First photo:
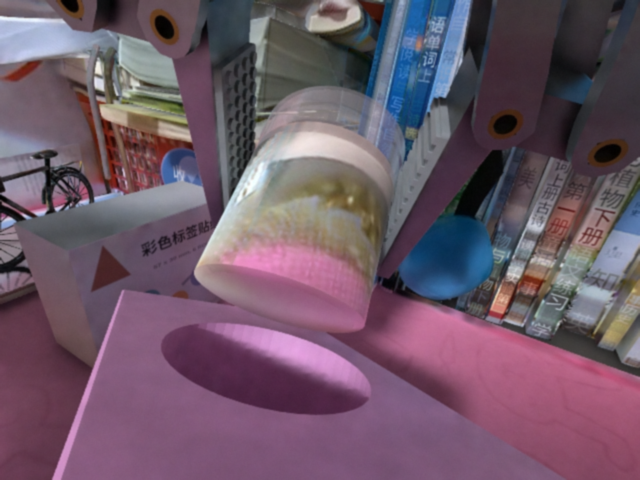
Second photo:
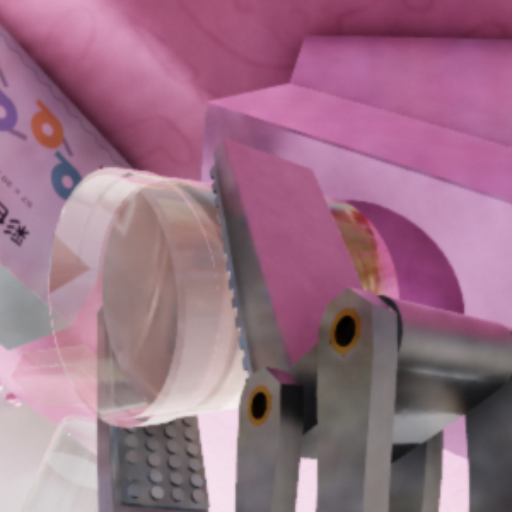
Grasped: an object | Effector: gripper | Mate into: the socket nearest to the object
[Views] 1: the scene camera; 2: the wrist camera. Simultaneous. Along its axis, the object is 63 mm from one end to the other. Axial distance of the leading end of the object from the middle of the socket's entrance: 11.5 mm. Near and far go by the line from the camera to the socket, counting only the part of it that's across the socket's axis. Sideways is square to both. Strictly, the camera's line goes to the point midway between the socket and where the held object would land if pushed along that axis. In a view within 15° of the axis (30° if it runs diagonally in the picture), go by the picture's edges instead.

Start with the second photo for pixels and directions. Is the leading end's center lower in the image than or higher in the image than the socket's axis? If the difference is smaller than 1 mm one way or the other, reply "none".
higher

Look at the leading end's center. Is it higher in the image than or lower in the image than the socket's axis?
higher

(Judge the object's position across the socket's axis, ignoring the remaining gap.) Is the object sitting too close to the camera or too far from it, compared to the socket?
Too far

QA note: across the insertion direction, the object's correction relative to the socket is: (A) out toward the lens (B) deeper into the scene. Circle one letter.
A

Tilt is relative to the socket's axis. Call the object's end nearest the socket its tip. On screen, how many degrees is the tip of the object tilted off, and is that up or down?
22°, down

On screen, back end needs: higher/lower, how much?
Lower, 22°
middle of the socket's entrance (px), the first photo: (269, 355)
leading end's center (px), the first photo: (276, 306)
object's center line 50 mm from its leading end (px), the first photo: (322, 176)
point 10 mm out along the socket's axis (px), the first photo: (278, 318)
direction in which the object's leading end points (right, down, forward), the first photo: [-0.28, 0.86, -0.44]
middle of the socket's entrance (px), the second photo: (364, 295)
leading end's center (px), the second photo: (318, 292)
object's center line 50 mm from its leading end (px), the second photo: (156, 295)
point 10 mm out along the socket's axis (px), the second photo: (346, 309)
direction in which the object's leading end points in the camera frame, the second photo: [0.76, 0.12, 0.63]
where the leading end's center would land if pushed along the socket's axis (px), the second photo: (339, 277)
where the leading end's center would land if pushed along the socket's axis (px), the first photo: (266, 345)

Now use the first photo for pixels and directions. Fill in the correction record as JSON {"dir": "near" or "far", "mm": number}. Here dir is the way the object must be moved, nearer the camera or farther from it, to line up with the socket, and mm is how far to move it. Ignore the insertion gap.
{"dir": "near", "mm": 8.6}

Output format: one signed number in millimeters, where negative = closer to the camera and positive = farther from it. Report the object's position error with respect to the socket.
8.6

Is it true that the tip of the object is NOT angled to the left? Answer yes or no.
no

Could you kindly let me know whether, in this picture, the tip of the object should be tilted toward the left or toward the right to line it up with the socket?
The tip should be tilted toward the right.
